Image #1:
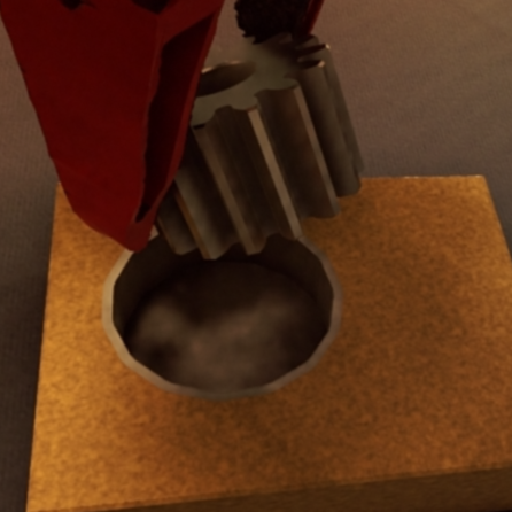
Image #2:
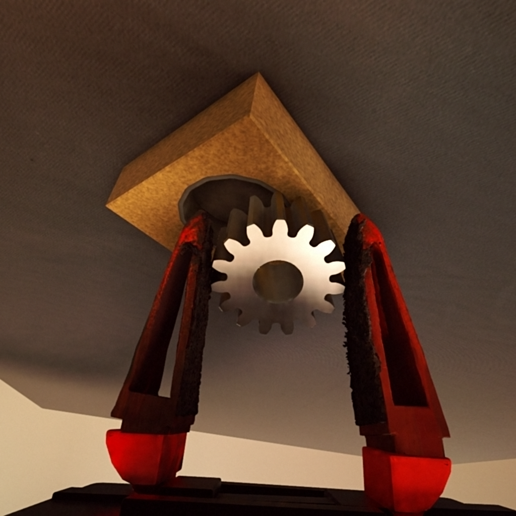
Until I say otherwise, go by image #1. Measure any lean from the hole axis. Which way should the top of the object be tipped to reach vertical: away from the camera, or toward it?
toward

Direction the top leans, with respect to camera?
Away from the camera.

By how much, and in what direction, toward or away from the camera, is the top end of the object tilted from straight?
20° away from the camera

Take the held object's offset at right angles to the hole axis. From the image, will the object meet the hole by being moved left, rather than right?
Yes

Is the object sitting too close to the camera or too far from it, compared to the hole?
Too far

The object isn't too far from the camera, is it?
Yes, it is.

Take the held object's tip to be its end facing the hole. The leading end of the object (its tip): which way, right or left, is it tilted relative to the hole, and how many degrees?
Right, 20°

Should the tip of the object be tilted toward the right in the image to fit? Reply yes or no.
no
